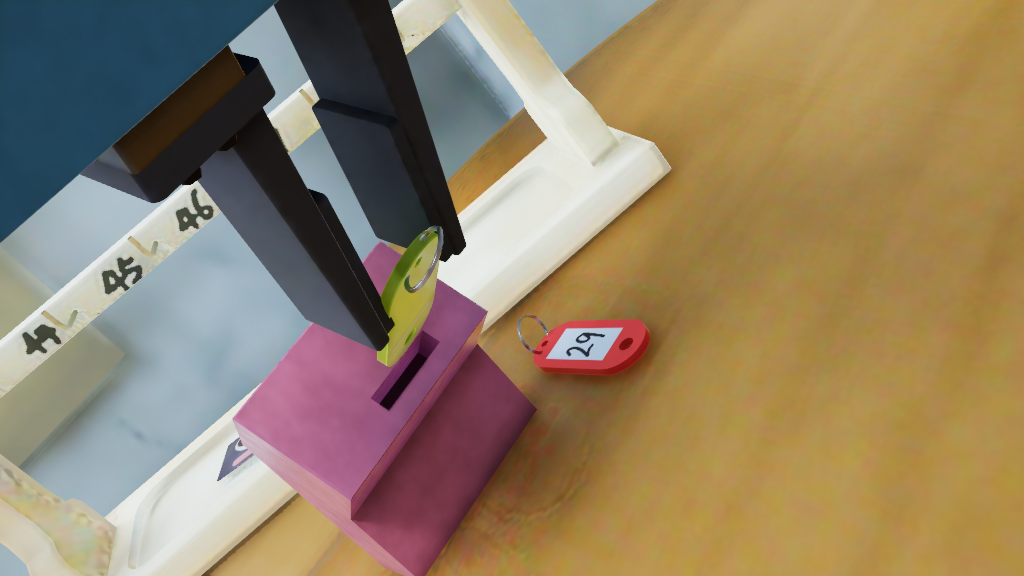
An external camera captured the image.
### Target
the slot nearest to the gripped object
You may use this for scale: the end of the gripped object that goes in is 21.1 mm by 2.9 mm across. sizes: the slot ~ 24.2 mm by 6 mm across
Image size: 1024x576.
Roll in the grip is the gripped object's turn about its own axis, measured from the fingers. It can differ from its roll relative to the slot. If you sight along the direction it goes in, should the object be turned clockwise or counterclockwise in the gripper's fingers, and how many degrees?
Clockwise, 3 degrees

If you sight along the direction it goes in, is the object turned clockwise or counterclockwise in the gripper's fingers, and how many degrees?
Counterclockwise, 3 degrees

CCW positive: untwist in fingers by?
-3°

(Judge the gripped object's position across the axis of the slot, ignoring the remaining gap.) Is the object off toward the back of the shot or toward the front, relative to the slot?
Toward the back

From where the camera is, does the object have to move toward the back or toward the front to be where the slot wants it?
front

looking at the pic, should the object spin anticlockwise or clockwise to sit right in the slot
clockwise

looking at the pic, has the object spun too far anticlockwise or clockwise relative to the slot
anticlockwise

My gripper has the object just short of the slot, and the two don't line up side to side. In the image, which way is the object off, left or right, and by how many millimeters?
Left, 1 mm

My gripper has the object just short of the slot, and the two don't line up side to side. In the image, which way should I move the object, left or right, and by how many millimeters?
Right, 1 mm

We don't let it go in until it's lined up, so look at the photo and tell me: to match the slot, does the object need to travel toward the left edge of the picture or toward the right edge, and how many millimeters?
Toward the right edge, 1 mm

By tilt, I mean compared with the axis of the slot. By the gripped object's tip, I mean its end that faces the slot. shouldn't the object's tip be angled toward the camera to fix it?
no
